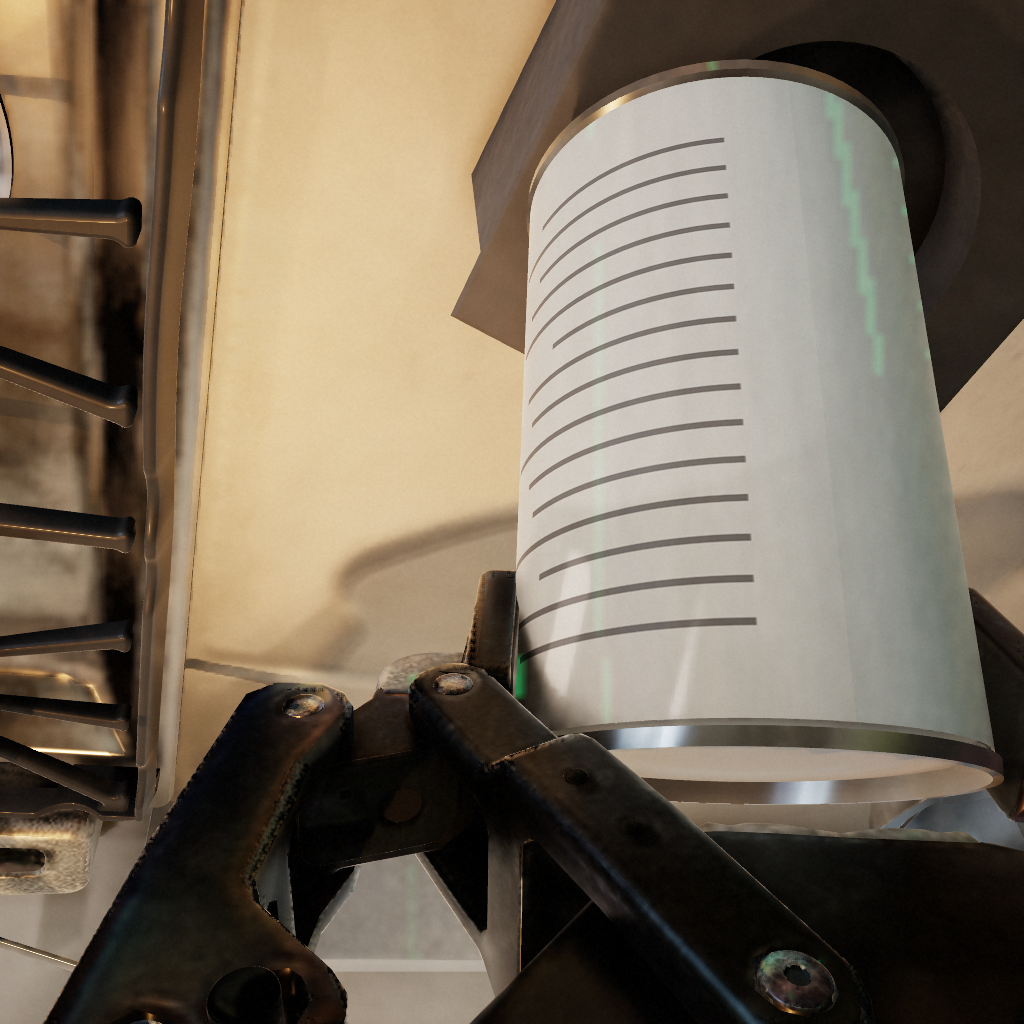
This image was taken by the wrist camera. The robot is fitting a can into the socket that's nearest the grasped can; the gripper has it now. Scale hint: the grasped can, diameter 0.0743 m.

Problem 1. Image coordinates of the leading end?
(707,212)
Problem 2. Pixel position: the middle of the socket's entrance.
(802,225)
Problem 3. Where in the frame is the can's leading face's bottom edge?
(681,318)
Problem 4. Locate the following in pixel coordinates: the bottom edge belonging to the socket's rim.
(776,376)
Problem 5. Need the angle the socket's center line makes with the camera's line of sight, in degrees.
17 degrees
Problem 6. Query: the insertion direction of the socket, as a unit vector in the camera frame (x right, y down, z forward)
[0.14, -0.53, 0.83]
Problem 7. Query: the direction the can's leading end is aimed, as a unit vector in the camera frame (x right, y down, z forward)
[0.04, -0.92, 0.39]
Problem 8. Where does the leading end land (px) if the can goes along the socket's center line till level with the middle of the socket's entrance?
(703,185)
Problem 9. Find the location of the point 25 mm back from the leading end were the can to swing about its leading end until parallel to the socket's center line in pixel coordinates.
(712,247)
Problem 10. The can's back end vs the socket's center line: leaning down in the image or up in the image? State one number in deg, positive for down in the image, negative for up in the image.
35
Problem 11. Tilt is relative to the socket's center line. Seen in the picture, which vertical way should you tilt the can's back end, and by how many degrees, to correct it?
Up, 35°
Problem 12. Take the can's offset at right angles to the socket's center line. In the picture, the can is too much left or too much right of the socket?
Too much left
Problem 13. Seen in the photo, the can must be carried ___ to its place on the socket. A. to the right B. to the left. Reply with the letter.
A
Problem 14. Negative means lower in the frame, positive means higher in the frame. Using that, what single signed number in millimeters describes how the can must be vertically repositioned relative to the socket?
-8.0 mm
